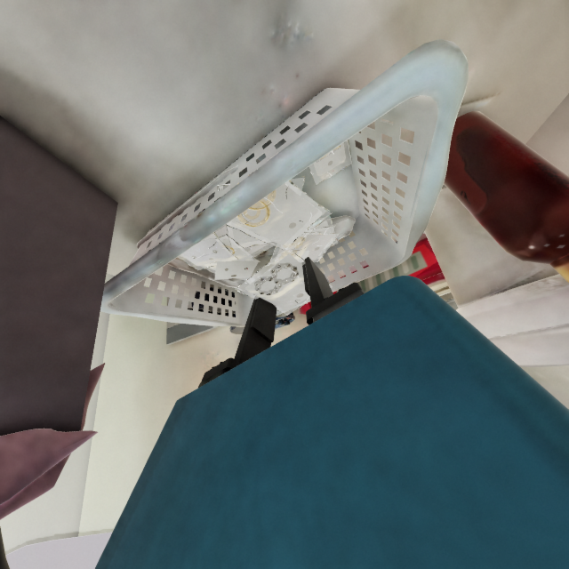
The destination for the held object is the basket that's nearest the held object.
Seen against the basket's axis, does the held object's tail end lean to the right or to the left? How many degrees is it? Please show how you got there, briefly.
Leading end at (289, 288)
10 mm back along its center line: (291, 296)
If it were straight, that would be at (292, 298)
The difference has a component of 0.1 px to the left
At about 1.17 px/mm, that's 0.1 / 1.17 = 0.1 mm
Its tail end leans asin(0.1 / 10) = 1° that way, so its leading end points to the right
So: 1 degree left
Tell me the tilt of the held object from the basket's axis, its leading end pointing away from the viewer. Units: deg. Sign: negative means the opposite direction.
17
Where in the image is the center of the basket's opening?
(284, 279)
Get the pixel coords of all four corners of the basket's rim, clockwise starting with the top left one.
(99, 308), (451, 67), (402, 261), (247, 325)
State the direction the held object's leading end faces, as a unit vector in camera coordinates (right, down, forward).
[-0.20, -0.73, 0.65]
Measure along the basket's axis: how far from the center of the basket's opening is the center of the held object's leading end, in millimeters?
13.5 mm
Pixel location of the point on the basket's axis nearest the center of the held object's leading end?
(287, 292)
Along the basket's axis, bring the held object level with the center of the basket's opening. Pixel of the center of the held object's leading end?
(285, 274)
